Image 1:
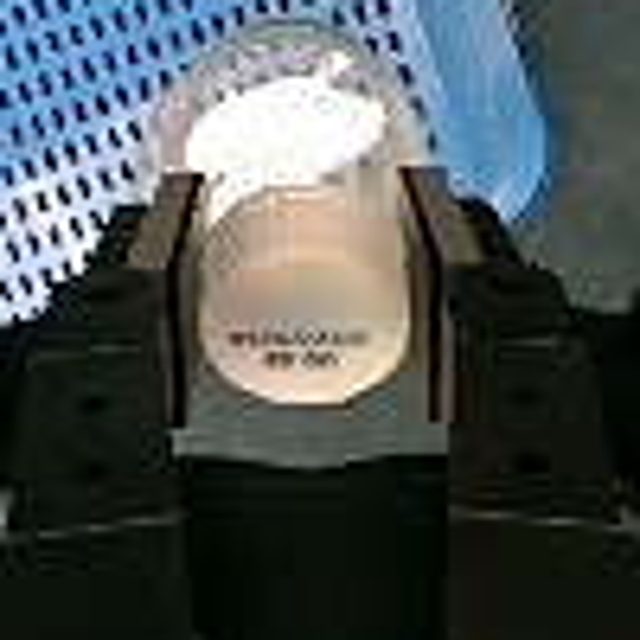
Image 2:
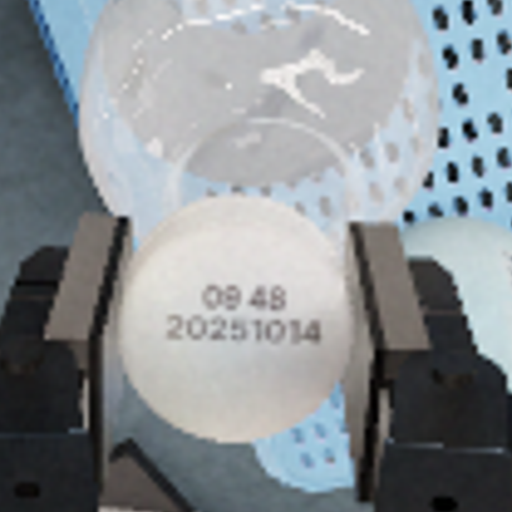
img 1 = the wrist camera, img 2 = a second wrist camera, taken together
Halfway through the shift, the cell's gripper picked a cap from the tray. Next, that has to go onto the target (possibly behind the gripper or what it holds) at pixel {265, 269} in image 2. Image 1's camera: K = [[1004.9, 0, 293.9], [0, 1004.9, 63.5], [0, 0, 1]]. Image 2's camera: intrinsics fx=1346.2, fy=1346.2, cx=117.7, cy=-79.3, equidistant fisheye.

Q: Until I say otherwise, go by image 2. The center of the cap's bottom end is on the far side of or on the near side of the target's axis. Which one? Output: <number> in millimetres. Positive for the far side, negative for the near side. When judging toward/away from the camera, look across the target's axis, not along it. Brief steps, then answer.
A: Image 2: leading end at (235, 306), target at (265, 269)
Image 1: leading end at (304, 261), target at (277, 244)
Let g be the gap along the axis, d the offset away from image 2's camera, and s the offset to the right in image 2
s ≈ -4.2 mm
In image 2 it looks 4.7 mm out along the axis: 0.59 g + 0.81 d + 0.02 s = 4.7
In image 1 it looks 2.1 mm out along the axis: 0.28 g - 0.94 d + 0.18 s = 2.1
Solving: g = 8.7 mm, d = -0.4 mm
So: -0.4

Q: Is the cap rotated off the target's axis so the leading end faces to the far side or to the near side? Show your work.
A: If it were straight, the cap would be seen about 38° from end-on
It's seen about 13° from end-on
Its rear end leans 38 - 13 = 25° to the near side, so its leading end points to the far side
So: far side

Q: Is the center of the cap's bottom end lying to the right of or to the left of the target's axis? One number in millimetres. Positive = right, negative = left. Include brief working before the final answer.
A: Leading end at (235, 306), target at (265, 269)
Gap along the axis ≈ 8.7 mm
Pushed straight on, it lands at (235, 268)
Its miss has a component of 30.7 px left
Scale that way ≈ 7.25 px/mm
Offset = 30.7 / 7.25 = 4.2 mm
So: -4.2
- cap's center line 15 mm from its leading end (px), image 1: (305, 335)
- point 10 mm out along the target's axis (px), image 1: (275, 263)
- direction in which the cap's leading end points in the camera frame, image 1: [0.00, -0.50, 0.86]
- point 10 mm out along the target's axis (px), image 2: (267, 314)
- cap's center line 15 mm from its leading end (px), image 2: (236, 334)
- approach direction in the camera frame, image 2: [0.07, -0.36, 0.93]
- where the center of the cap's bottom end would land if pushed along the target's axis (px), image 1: (304, 245)
